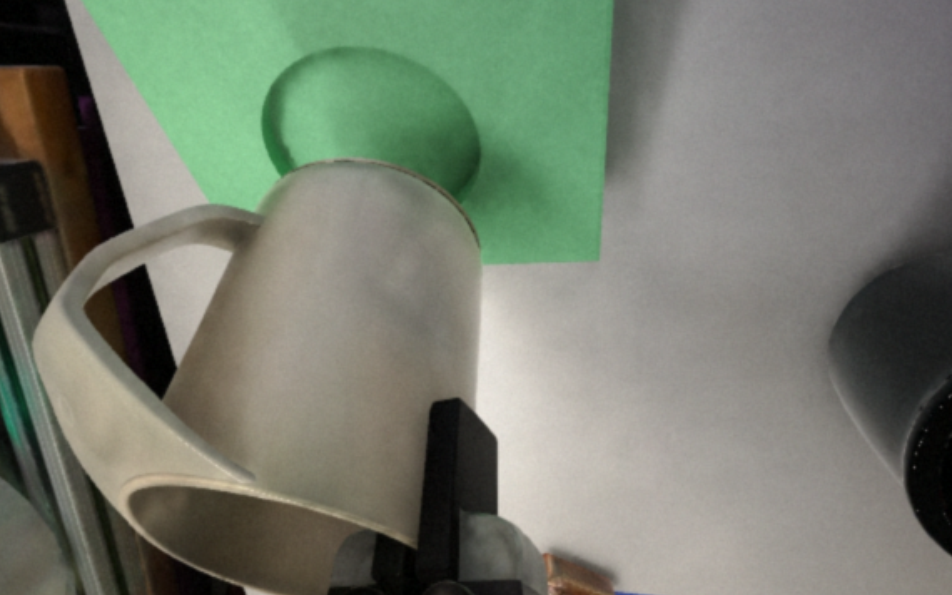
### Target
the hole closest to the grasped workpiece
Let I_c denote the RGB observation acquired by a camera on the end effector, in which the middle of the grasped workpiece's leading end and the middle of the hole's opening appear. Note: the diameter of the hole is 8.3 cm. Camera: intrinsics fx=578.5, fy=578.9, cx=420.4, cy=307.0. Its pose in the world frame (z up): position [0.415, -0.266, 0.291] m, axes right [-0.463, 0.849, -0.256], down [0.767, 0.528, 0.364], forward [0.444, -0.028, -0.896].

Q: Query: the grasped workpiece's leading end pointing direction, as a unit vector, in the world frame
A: [-0.37, -0.32, -0.88]

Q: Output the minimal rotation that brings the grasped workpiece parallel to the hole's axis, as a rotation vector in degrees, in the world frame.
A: [0, 2, -1]

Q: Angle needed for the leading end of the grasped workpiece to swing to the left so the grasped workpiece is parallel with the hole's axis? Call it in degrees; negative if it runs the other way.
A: 0

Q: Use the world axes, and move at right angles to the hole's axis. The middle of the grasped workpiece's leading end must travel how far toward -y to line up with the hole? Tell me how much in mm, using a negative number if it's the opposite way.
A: 9

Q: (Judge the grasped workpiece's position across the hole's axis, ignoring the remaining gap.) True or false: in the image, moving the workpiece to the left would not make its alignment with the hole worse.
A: True

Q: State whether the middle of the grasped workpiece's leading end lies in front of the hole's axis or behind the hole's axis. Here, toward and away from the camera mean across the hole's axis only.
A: behind

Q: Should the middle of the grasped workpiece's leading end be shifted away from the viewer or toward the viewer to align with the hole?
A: toward

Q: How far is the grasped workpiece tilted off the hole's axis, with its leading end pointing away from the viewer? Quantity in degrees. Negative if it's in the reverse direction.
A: 2

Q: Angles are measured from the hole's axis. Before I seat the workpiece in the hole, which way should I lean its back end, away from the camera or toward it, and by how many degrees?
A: Away from the camera, by 2 degrees.
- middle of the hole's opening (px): [370, 152]
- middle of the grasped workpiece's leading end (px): [369, 249]
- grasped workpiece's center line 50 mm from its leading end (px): [337, 371]
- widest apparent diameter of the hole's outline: 226 px
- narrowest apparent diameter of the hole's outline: 177 px
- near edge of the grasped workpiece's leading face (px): [396, 162]
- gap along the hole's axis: 43 mm
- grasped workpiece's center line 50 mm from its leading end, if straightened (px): [336, 374]
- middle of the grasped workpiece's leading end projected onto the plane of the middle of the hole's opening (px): [390, 168]
